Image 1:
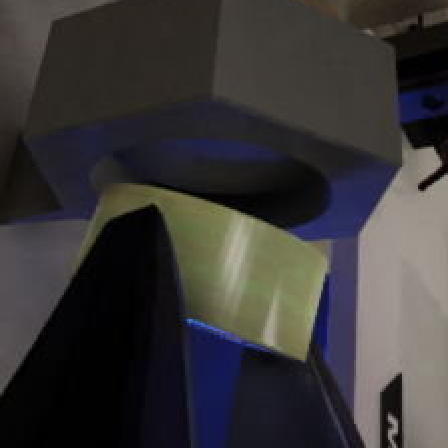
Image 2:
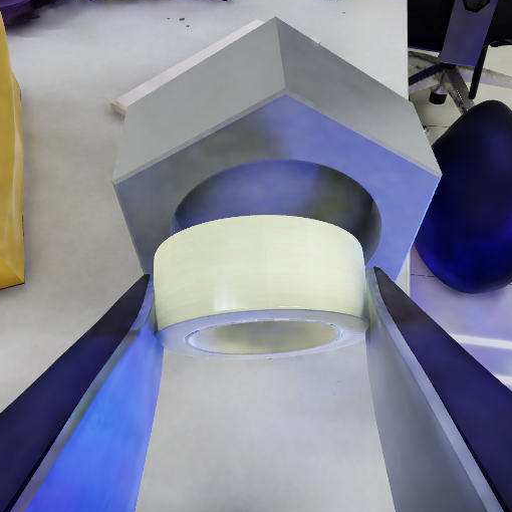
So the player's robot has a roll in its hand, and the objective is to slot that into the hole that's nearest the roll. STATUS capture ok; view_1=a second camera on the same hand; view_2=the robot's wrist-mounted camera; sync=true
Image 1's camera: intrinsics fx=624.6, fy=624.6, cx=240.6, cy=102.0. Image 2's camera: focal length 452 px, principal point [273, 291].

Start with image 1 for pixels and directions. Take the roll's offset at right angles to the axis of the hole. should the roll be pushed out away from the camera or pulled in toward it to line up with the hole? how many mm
pushed out away from the camera, 6.3 mm
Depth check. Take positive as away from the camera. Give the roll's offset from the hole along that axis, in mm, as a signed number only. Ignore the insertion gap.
-6.3
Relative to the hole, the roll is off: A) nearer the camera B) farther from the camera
A
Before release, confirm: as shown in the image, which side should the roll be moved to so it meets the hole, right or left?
Left
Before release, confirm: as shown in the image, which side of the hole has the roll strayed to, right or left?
Right
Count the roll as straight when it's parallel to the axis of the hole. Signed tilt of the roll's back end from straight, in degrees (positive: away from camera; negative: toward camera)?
+9°
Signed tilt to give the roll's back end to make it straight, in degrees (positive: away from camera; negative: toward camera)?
-9°
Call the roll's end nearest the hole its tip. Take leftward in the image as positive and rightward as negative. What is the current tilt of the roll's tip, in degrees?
-14°
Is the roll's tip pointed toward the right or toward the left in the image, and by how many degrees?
Toward the right, 14°
